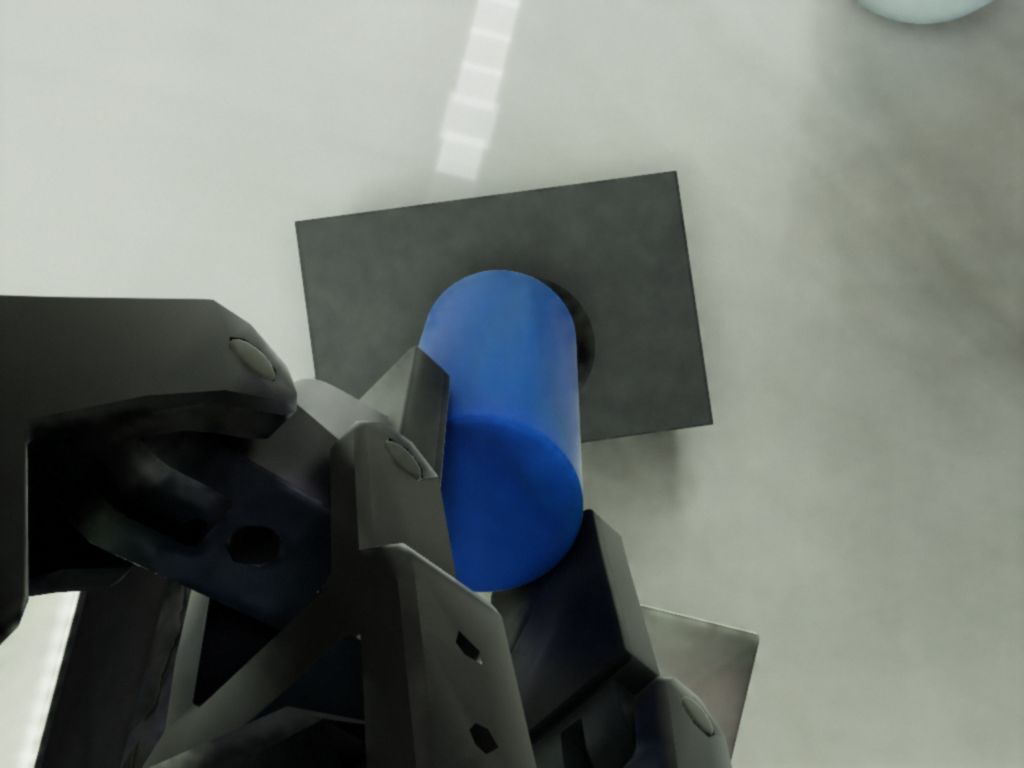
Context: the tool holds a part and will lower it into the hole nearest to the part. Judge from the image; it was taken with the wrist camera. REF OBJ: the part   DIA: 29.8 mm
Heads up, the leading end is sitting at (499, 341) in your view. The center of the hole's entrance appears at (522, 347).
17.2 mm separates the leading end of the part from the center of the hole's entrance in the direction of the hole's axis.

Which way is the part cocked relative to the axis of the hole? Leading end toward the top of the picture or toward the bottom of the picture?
Up

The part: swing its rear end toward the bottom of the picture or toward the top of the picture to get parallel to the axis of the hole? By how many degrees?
27.2° up

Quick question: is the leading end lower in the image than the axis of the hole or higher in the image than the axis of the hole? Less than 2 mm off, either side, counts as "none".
none

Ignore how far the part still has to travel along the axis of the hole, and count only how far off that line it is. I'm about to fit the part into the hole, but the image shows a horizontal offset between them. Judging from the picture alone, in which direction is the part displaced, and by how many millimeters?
Left, 5.1 mm.
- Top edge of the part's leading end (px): (498, 268)
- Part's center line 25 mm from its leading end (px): (493, 397)
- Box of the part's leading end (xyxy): [424, 269, 575, 408]
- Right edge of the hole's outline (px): (595, 347)
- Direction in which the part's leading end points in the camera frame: [0.03, -0.43, 0.90]
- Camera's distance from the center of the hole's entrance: 21.5 cm
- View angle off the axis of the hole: 4.5°
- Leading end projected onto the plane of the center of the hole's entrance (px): (498, 347)
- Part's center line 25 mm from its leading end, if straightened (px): (501, 329)
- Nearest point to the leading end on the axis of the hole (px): (526, 341)
